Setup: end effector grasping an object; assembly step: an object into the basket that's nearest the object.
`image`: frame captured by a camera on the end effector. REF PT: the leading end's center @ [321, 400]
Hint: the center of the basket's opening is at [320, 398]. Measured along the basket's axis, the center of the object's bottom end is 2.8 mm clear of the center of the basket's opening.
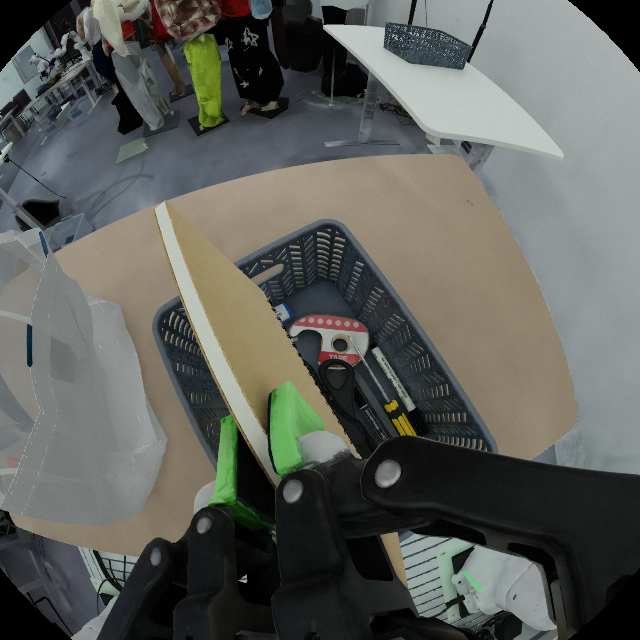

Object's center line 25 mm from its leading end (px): [316, 403]
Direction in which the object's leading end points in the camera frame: [0.15, 0.22, 0.96]
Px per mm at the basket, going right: 1.2
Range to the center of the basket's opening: 22.7 cm
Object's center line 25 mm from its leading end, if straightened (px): [322, 399]
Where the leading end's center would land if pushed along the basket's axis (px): [321, 400]
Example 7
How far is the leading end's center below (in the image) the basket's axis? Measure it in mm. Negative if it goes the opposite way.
+1.7
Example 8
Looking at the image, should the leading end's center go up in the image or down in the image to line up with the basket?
Up
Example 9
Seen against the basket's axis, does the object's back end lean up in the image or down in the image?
Down
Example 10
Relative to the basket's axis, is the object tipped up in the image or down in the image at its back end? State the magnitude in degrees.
5° down
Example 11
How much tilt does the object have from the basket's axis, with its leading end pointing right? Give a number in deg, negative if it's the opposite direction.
+10
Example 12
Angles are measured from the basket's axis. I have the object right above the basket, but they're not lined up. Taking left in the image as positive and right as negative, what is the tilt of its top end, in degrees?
10°
